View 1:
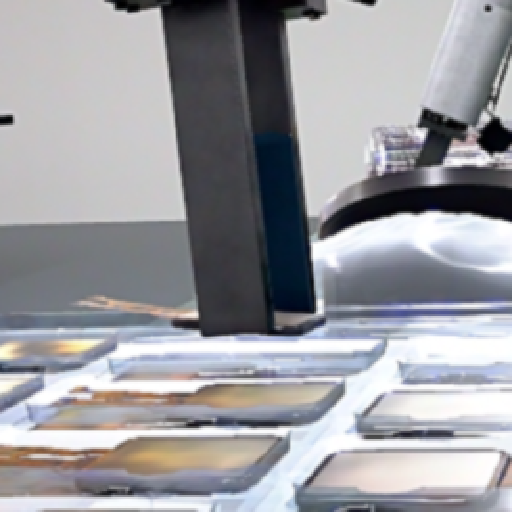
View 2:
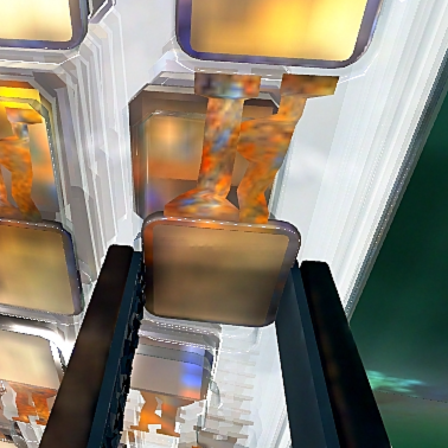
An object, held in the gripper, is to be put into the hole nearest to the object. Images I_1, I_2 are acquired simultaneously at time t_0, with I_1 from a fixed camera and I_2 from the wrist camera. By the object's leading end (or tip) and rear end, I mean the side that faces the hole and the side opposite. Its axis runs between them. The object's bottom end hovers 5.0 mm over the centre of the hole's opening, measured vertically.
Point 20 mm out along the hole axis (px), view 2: [191, 319]
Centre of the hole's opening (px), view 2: [201, 255]
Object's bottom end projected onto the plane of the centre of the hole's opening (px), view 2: [215, 256]
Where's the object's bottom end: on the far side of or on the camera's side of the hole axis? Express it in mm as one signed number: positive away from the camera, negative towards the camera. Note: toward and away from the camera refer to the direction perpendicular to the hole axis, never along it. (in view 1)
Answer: 3.6
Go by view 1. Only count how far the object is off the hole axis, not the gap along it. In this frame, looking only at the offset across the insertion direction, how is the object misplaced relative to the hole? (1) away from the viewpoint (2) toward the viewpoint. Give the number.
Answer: 1
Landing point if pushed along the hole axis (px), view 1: [250, 343]
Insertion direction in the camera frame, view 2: [0.20, -0.62, 0.76]
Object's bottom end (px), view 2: [214, 270]
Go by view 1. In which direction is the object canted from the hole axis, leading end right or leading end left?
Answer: Left
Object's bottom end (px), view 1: [249, 325]
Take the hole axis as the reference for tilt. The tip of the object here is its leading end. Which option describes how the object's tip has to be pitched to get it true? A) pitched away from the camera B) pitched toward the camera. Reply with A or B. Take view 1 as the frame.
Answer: A
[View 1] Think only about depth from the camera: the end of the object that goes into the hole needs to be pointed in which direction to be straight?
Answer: Away from the camera
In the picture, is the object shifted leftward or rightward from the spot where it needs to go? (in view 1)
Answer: It's shifted rightward.
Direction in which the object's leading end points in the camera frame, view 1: [-0.04, 1.00, 0.00]
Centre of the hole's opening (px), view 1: [248, 345]
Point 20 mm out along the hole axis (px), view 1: [244, 275]
